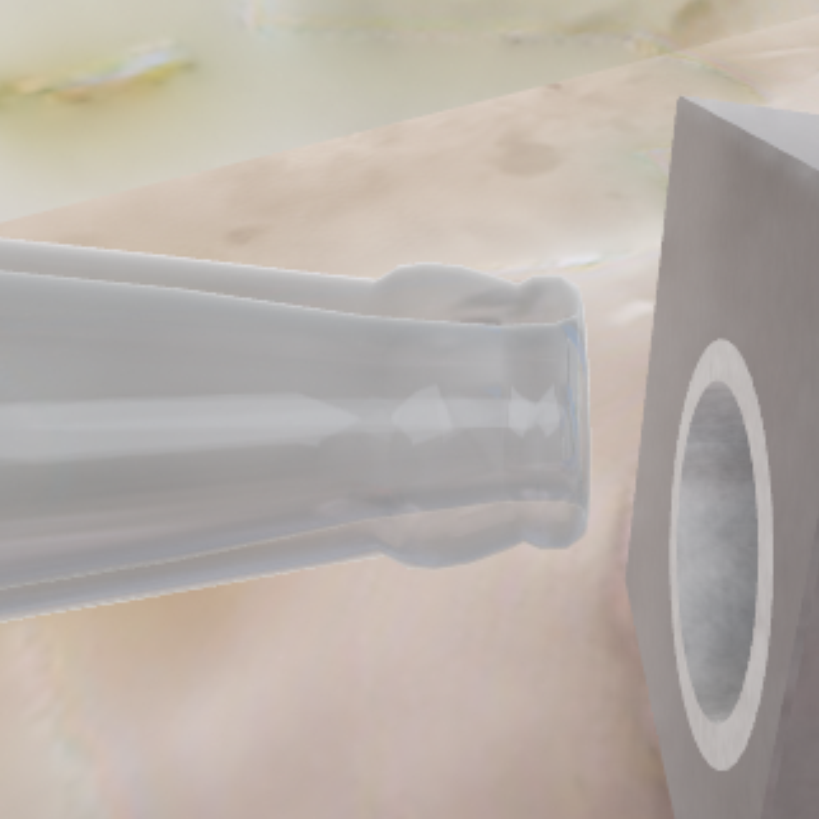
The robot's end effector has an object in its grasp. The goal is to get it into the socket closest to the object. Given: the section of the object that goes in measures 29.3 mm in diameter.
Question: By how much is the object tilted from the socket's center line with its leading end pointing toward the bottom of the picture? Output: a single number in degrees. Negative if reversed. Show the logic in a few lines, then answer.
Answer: Leading end at (584, 411)
30 mm back along its center line: (253, 421)
If it were straight, that would be at (248, 400)
The difference has a component of 19.9 px toward the bottom of the picture
At about 10.92 px/mm, that's 19.9 / 10.92 = 1.8 mm
Its rear end leans asin(1.8 / 30) = 3° that way, so its leading end points toward the top of the picture
Final answer: -3
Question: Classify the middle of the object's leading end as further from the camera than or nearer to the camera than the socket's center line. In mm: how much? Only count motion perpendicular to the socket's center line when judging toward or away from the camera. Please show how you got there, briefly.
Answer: Leading end at (584, 411), socket at (710, 546)
Gap along the axis ≈ 13.7 mm
Pushed straight in, it lands at (717, 415)
Its miss has a component of 4.5 px nearer to the camera
Scale that way ≈ 2.28 px/mm
Offset = 4.5 / 2.28 = 2.0 mm
Final answer: nearer, 2.0 mm
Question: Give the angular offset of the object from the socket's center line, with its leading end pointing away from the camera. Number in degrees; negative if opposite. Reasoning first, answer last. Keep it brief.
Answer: Leading end at (584, 411)
30 mm back along its center line: (253, 421)
If it were straight, that would be at (248, 400)
The difference has a component of 5.0 px further from the camera
At about 2.77 px/mm, that's 5.0 / 2.77 = 1.8 mm
Its rear end leans asin(1.8 / 30) = 3° that way, so its leading end points nearer to the camera
Final answer: -3
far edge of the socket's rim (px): (676, 536)
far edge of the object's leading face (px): (579, 419)
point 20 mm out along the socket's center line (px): (513, 548)
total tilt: 5 deg
